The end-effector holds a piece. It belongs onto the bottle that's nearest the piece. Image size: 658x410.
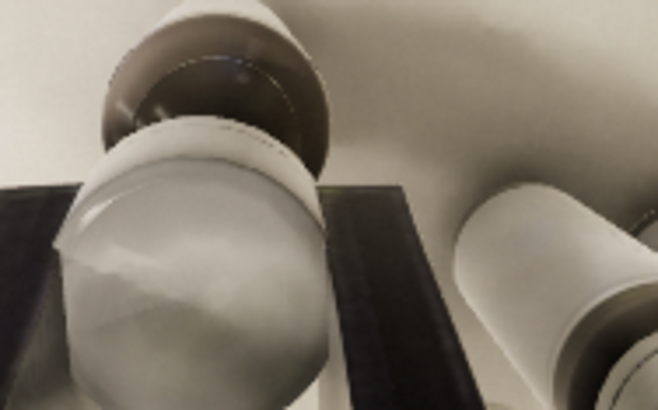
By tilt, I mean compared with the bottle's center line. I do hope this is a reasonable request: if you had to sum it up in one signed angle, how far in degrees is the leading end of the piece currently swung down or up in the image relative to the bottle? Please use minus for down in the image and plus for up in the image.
+3°

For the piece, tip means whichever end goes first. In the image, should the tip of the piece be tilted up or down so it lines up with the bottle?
down

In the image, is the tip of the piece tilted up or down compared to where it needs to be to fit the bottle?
up

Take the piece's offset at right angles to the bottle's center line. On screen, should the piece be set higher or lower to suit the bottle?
higher

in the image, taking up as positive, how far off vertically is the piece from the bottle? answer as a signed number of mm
-5.6 mm

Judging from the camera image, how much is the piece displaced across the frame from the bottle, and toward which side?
1.0 mm toward the left

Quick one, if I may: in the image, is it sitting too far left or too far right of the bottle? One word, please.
left

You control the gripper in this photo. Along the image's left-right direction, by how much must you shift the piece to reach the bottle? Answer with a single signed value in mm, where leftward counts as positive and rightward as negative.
-1.0 mm
